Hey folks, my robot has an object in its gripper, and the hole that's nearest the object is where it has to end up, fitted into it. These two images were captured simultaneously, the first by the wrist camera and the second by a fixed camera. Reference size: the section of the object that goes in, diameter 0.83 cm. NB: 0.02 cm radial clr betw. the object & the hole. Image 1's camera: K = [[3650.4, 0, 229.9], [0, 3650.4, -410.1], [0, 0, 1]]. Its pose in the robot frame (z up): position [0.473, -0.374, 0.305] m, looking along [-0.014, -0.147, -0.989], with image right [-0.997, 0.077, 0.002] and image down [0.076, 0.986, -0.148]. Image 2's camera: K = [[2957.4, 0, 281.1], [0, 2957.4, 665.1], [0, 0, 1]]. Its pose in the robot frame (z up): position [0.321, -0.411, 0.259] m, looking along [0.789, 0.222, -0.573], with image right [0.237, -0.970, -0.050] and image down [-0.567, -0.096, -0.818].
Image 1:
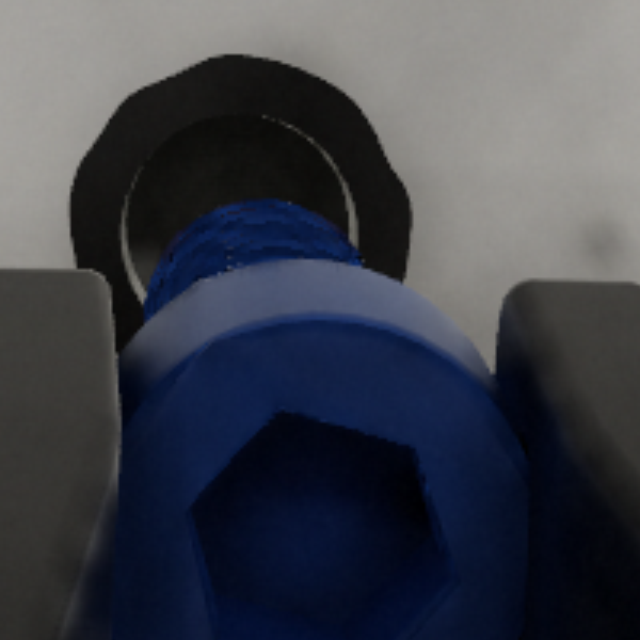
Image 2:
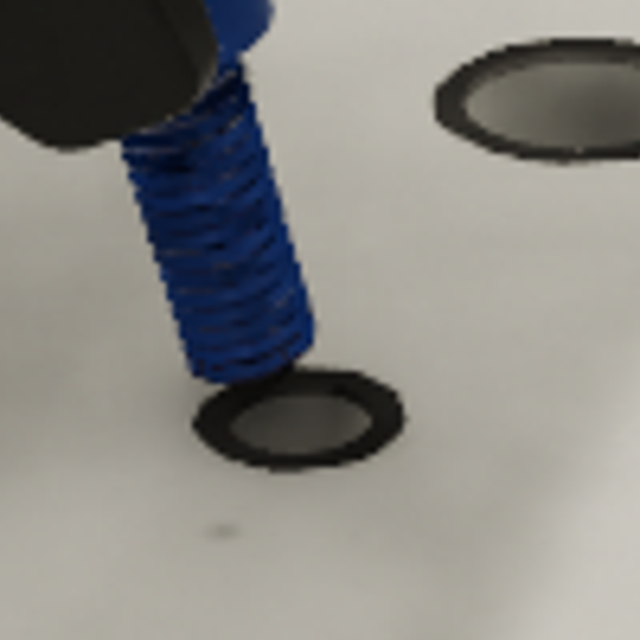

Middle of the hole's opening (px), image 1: (239, 233)
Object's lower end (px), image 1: (258, 309)
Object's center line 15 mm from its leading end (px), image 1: (289, 416)
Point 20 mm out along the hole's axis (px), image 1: (242, 250)
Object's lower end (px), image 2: (254, 352)
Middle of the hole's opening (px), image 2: (300, 417)
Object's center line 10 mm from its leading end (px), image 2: (213, 206)
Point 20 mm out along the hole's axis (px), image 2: (284, 116)
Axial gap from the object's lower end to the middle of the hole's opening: 4.6 mm
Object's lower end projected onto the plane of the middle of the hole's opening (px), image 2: (258, 417)
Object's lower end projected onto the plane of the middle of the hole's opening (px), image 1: (257, 303)
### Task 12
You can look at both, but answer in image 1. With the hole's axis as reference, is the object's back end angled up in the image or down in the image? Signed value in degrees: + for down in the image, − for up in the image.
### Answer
+10
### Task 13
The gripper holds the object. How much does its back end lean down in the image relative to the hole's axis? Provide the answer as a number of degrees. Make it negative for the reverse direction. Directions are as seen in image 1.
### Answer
+10
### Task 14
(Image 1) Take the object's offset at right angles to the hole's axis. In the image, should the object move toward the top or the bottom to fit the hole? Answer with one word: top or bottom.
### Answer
top
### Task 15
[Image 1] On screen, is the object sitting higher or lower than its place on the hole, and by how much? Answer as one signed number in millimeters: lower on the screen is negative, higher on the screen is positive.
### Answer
-2.5 mm
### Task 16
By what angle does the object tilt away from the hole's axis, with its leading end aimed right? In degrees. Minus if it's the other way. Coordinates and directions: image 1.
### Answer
-3
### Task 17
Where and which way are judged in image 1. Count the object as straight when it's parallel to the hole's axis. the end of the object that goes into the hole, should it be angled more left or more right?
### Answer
right
